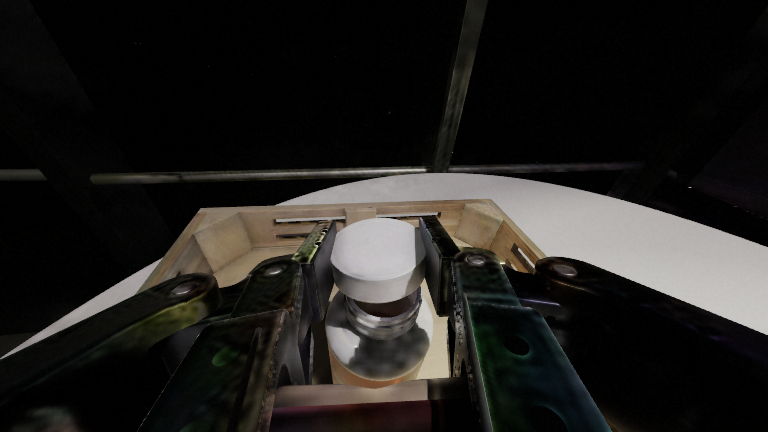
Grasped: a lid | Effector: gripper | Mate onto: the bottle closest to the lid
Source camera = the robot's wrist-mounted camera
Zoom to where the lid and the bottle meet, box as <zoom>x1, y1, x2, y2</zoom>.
<zoom>290, 180, 470, 360</zoom>
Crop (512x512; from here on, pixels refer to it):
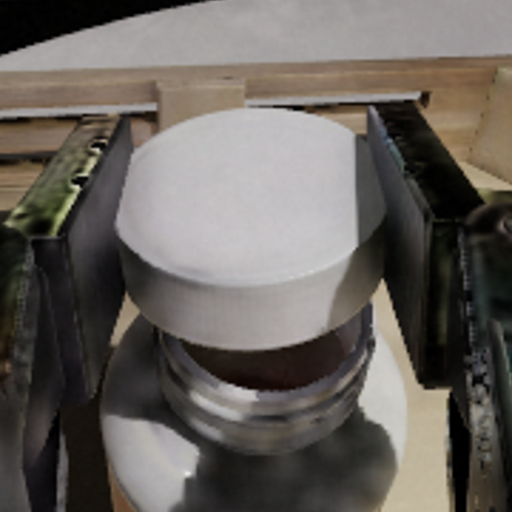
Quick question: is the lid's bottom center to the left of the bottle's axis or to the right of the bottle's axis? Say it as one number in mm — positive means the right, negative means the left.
-2.9
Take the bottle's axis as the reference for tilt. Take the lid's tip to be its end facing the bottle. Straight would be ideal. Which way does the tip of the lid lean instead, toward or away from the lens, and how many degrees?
Toward the lens, 5.2°
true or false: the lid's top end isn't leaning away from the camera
false
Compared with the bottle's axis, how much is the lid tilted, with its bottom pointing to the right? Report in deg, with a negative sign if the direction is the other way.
7.0
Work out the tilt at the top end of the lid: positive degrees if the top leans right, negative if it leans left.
-7.0°
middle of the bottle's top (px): (266, 298)
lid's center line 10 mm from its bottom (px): (250, 189)
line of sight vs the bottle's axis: 37.1°
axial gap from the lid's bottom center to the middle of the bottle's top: 13.3 mm
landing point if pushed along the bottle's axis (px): (248, 296)
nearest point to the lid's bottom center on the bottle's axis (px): (273, 243)
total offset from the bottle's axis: 2.9 mm
